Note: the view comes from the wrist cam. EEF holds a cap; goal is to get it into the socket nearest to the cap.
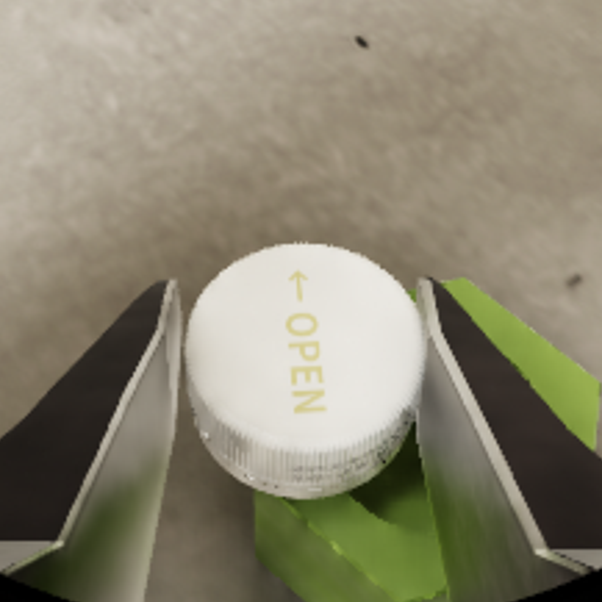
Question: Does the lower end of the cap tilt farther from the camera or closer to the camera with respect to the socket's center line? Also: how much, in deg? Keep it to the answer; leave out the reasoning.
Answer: farther, 1°
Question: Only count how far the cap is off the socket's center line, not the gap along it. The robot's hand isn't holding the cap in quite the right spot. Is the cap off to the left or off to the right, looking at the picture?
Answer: It's off to the left.
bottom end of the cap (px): (303, 395)
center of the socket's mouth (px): (436, 427)
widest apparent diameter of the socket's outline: 228 px
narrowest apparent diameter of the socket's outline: 202 px
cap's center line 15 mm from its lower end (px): (306, 339)
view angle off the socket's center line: 28°
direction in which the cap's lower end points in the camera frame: [-0.10, 0.45, 0.89]
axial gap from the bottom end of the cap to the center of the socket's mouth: 2.3 mm
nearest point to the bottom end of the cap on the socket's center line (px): (439, 419)
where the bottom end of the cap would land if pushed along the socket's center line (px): (302, 403)
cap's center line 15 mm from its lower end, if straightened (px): (307, 338)
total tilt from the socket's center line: 1°
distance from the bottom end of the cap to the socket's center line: 18.5 mm
